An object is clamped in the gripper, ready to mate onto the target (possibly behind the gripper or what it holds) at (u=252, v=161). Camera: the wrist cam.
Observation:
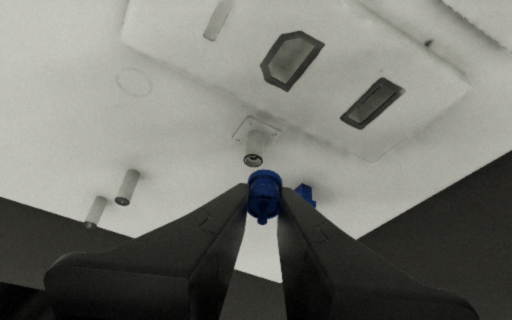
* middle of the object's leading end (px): [265, 182]
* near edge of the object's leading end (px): [266, 168]
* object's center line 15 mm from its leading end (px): [262, 208]
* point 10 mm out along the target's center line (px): [250, 179]
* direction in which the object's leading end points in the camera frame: [0.08, -0.61, 0.79]
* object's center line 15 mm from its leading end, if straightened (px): [262, 212]
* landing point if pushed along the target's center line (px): [266, 163]
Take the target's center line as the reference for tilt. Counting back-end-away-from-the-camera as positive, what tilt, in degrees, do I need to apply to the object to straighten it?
11 degrees
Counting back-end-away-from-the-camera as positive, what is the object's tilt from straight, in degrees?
-11 degrees
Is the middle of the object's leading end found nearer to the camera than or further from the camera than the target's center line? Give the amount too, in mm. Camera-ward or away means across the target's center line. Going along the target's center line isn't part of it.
1 mm further
